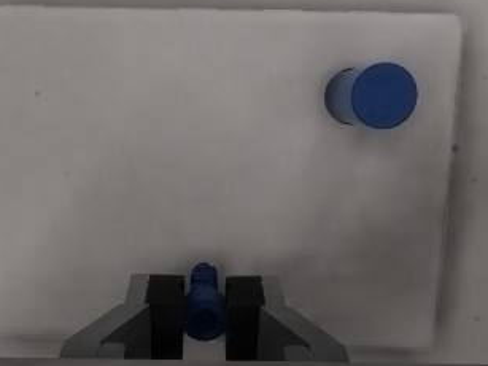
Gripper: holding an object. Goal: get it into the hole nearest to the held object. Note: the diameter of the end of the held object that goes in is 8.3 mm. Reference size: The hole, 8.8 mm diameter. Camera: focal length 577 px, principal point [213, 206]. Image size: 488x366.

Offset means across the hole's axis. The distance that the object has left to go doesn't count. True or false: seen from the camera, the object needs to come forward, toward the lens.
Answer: False
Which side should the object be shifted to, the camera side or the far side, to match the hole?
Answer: The far side, 2.2 mm.
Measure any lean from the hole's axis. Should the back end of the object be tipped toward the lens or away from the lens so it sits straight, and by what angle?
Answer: Toward the lens, 7°
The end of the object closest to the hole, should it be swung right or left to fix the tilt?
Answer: It should be swung right.
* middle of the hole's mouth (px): [204, 276]
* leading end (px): [204, 275]
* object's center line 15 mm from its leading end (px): [204, 297]
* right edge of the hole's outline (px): [218, 278]
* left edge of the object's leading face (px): [191, 274]
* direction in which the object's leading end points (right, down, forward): [-0.02, -0.31, 0.95]
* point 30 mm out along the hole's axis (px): [199, 309]
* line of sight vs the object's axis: 25°
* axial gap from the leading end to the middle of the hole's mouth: 6.4 mm
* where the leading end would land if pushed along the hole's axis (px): [205, 269]
